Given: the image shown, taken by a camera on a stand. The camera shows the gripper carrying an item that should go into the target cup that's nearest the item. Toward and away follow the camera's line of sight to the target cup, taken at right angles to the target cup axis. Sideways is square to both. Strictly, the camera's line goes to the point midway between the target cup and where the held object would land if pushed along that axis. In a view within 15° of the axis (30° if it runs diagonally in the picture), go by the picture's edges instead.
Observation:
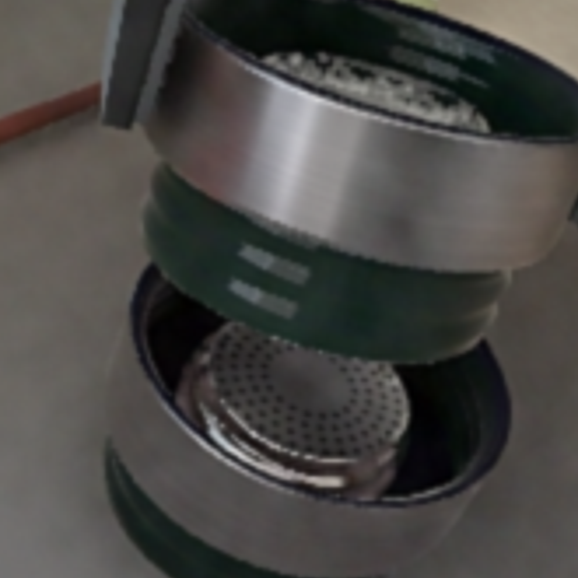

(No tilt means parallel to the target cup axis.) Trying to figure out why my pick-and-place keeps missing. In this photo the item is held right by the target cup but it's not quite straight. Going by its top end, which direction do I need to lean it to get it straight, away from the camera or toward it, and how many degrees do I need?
Toward the camera, 13.6°
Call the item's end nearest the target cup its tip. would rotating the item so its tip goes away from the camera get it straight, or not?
yes
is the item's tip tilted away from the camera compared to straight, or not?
no
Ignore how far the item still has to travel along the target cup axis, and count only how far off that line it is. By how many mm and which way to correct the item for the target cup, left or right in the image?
7.8 mm right
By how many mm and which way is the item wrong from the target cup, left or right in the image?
7.8 mm left
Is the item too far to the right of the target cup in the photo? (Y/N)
N
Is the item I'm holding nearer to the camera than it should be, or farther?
It's farther than it should be.
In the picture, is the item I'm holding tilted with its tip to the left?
No
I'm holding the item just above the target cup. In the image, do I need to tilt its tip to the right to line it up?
No
